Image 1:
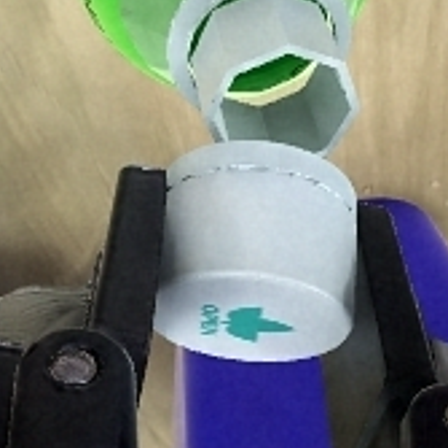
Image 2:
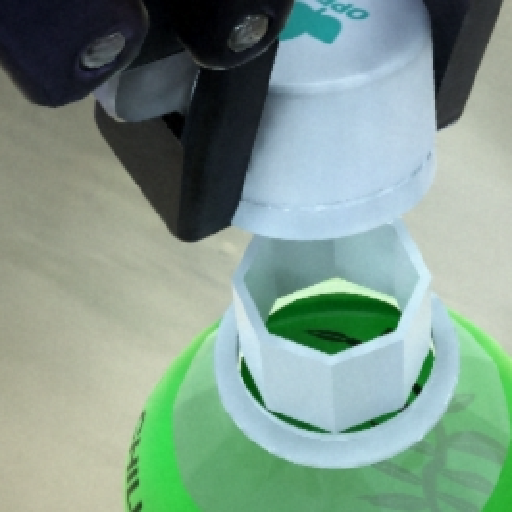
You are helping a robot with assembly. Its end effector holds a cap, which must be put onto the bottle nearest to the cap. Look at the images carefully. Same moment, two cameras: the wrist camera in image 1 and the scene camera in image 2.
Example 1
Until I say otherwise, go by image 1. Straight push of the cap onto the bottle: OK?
No. Swing the cap's rear end 17 degrees right and 12 degrees towards the camera, pivoting on its leading end. Shift the cap 7.3 mm right and 6.3 mm towards the camera. Then push it straight on.
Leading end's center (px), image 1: (257, 197)
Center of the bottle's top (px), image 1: (282, 113)
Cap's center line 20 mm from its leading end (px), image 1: (246, 319)
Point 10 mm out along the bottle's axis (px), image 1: (296, 155)
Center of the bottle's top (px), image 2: (332, 278)
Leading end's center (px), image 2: (313, 169)
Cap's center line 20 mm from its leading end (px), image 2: (303, 24)
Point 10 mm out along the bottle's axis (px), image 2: (329, 232)
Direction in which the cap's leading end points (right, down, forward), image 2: [0.03, 0.77, 0.64]
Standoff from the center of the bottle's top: 9.7 mm
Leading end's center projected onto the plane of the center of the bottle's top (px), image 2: (316, 214)
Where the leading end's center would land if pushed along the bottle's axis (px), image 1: (246, 156)
